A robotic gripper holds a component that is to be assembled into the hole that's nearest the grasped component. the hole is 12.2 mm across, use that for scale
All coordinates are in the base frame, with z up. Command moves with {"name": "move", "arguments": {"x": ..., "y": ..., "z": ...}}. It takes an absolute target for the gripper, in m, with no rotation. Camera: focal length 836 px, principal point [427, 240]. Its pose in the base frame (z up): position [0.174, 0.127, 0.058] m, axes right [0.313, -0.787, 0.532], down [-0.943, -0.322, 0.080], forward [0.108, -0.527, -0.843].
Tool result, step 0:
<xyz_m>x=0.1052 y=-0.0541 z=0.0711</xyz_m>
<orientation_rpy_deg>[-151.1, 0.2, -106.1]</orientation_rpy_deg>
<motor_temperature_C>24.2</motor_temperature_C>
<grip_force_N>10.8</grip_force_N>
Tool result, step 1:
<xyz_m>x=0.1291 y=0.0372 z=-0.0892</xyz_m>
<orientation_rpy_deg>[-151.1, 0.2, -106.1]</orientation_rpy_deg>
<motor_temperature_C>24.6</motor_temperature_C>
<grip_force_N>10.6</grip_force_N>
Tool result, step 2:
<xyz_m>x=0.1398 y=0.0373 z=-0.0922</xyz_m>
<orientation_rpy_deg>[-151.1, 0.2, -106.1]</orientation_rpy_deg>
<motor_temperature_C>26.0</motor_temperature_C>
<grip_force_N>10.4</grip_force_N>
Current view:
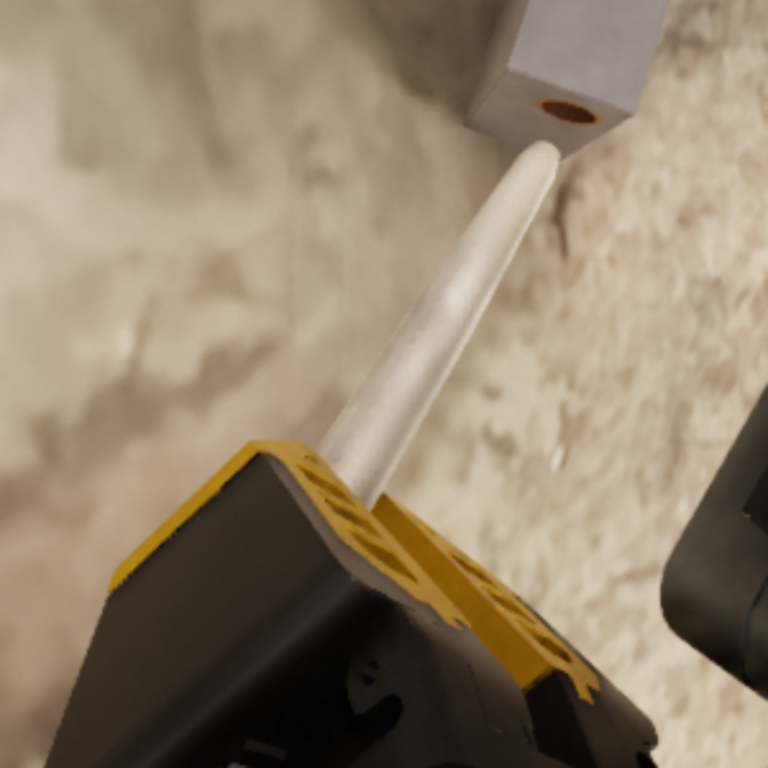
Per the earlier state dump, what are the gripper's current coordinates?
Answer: x=0.1398 y=0.0373 z=-0.0922
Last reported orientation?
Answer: [-151.1, 0.2, -106.1]
